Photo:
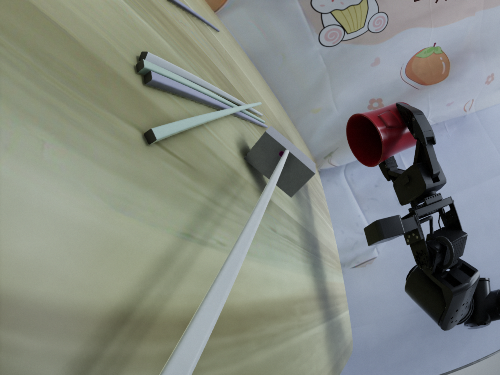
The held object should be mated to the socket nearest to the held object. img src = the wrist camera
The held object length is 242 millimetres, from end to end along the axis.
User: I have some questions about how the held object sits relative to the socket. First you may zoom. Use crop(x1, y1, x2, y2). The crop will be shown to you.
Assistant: crop(230, 100, 330, 200)
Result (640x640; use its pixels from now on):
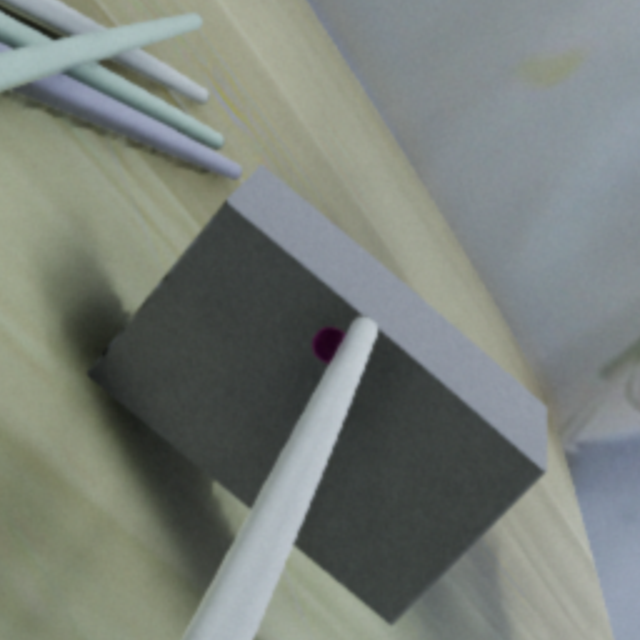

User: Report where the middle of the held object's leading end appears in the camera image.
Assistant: [365, 328]

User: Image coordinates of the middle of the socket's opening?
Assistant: [331, 345]

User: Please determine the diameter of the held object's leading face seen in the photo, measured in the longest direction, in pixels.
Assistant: 27

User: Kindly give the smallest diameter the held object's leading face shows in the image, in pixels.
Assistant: 25

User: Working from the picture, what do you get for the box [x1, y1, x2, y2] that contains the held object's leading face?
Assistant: [351, 314, 378, 341]

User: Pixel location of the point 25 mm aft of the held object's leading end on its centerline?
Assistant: [341, 378]

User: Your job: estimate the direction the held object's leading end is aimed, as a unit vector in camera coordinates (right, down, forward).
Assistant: [0.27, -0.41, 0.87]

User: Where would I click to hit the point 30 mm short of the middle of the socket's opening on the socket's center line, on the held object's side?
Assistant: [302, 408]

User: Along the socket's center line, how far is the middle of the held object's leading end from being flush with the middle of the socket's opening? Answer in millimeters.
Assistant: 6.1 mm

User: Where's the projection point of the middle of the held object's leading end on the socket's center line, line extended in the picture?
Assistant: [326, 357]

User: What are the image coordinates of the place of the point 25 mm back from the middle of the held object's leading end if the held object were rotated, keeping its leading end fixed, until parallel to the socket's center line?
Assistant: [344, 379]

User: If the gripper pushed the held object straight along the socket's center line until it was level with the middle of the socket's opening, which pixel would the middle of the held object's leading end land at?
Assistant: [369, 316]

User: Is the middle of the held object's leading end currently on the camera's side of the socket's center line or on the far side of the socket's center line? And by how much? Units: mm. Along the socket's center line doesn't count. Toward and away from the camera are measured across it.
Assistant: 6.7 mm to the camera's side

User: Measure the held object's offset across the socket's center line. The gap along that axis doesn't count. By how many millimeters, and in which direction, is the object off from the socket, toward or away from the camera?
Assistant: 6.7 mm toward the camera

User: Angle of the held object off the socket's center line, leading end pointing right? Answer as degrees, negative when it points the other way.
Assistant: +1

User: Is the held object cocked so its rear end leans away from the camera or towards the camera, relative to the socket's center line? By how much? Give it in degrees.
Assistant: 0 degrees
